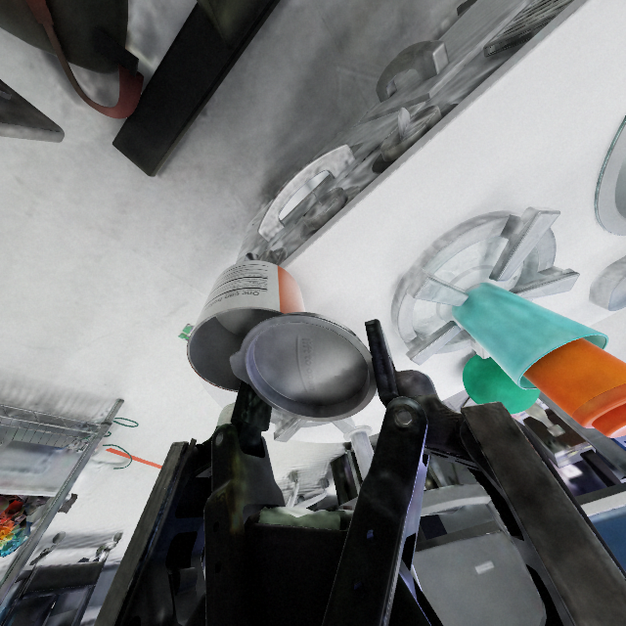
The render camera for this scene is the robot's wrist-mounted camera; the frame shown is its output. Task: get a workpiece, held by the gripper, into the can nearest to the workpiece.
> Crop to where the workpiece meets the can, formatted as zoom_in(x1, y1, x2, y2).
zoom_in(120, 200, 440, 520)
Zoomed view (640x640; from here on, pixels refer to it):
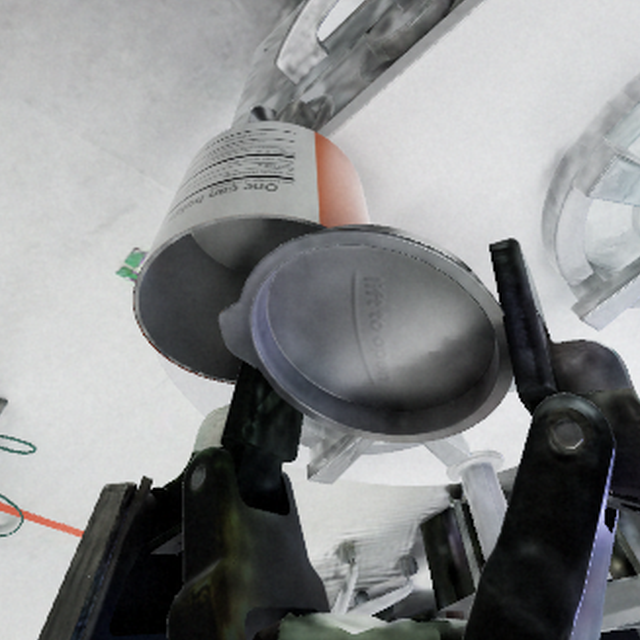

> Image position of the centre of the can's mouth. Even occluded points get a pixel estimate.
(267, 312)

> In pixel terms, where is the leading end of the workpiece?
(376, 329)

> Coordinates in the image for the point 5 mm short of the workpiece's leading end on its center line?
(372, 343)

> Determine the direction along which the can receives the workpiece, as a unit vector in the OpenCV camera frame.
[-0.16, -0.58, 0.80]

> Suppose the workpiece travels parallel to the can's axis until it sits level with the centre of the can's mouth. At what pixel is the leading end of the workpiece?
(370, 295)

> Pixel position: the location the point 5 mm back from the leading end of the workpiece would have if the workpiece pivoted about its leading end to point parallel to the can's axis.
(379, 345)

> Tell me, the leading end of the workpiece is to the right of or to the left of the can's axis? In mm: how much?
right, 27.5 mm

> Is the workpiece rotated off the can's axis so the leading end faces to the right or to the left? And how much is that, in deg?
right, 21°

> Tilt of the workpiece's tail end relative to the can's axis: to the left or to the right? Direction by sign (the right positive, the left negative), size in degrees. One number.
-21

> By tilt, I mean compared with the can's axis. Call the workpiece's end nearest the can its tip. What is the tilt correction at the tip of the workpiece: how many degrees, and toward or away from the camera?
6° toward the camera

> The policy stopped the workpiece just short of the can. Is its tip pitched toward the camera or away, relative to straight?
Its tip is pitched away from the camera.
